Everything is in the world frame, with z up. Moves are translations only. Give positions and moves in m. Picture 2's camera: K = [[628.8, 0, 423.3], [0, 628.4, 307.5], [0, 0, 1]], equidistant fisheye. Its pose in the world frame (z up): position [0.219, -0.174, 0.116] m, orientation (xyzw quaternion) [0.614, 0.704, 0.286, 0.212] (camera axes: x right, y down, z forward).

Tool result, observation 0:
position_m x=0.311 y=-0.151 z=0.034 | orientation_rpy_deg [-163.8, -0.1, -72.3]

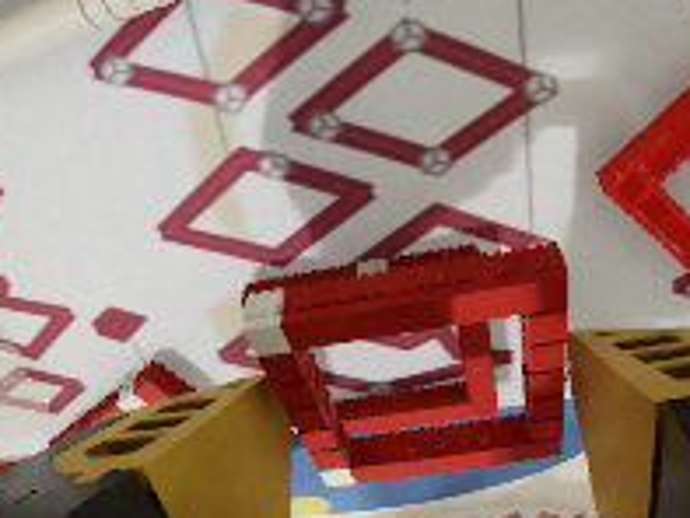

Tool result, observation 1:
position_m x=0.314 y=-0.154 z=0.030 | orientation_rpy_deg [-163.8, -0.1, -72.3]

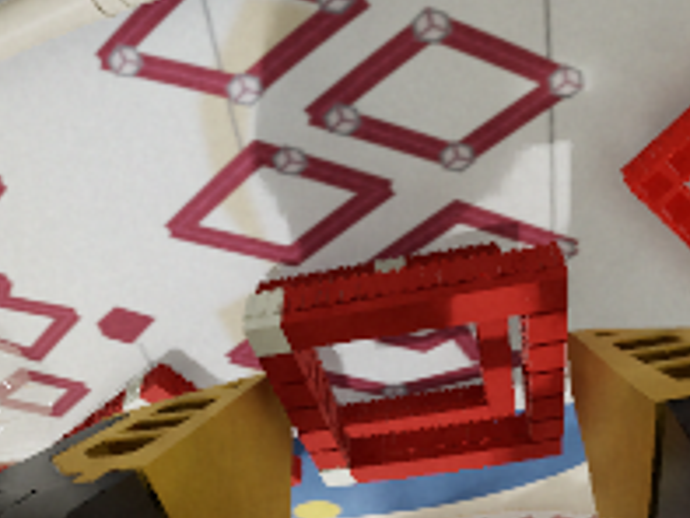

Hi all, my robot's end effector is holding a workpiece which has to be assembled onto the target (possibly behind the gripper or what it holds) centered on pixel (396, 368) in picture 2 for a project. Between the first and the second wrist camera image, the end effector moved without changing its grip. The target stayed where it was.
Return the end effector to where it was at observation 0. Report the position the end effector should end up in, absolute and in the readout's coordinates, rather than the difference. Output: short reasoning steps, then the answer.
Now at x=0.314 y=-0.154 z=0.030
Move by x=-0.003 y=0.003 z=0.004
x: 0.314 - 0.003 = 0.311
y: -0.154 + 0.003 = -0.151
z: 0.030 + 0.004 = 0.034
=> x=0.311 y=-0.151 z=0.034

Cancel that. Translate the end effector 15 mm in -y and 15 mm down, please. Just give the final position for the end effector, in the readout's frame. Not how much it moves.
x=0.314 y=-0.169 z=0.015
